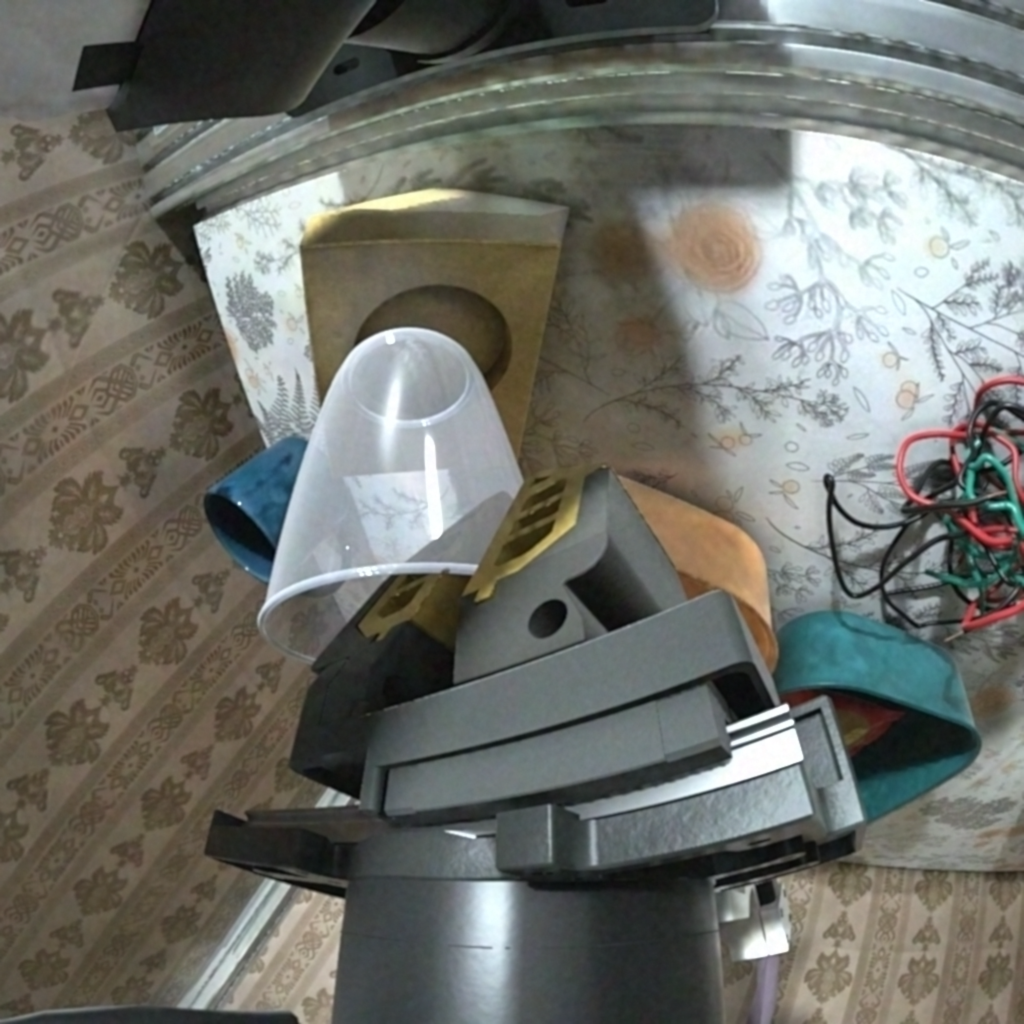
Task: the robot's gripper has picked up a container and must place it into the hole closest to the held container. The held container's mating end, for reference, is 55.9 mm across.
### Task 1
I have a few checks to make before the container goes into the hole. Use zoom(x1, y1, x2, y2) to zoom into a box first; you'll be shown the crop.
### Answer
zoom(90, 160, 610, 680)
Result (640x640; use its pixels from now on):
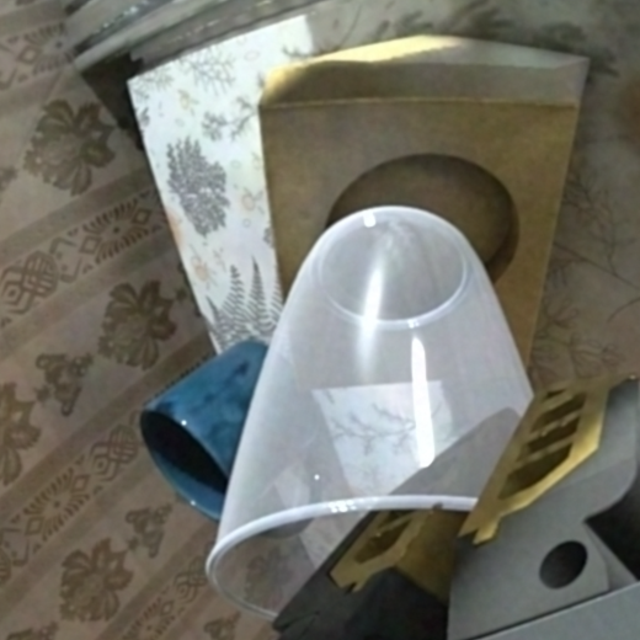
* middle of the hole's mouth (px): (422, 241)
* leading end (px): (391, 270)
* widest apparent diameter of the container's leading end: 166 px
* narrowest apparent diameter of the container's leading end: 121 px
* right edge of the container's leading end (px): (475, 263)
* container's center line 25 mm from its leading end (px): (391, 333)
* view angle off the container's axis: 43.0 degrees
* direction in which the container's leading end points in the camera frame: [-0.13, -0.85, 0.52]
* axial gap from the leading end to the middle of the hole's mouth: 4.2 mm
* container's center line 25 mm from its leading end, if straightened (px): (397, 326)
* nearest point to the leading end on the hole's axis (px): (423, 249)
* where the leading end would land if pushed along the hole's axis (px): (391, 262)

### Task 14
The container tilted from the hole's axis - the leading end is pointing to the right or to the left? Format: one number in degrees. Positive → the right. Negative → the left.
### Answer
+4.2

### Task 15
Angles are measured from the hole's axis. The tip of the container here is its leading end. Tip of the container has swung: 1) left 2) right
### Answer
2

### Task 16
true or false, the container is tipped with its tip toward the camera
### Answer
true

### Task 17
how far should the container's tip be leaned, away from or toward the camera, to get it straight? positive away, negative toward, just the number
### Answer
+5.7°

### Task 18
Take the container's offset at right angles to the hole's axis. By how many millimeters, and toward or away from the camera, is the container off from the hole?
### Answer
6.1 mm away from the camera.

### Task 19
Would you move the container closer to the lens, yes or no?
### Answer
Yes
